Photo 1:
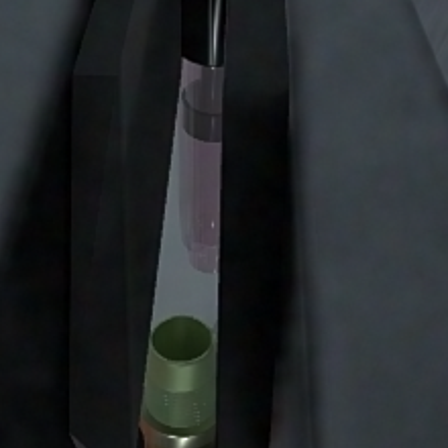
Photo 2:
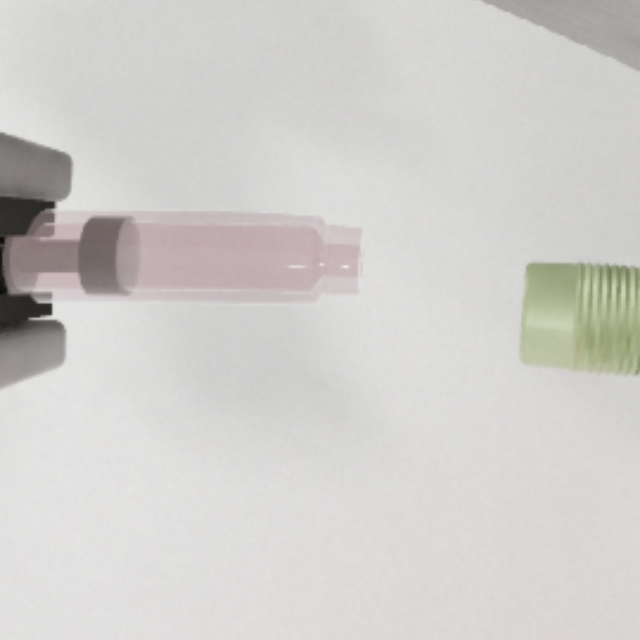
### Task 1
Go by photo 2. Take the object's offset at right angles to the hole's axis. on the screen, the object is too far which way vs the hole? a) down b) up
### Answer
b

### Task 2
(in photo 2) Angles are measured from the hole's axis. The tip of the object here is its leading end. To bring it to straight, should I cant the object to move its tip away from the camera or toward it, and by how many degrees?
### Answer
Tip toward the camera, 6°

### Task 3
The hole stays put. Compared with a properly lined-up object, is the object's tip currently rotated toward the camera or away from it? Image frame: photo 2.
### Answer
The tip is rotated 6° away from the camera.
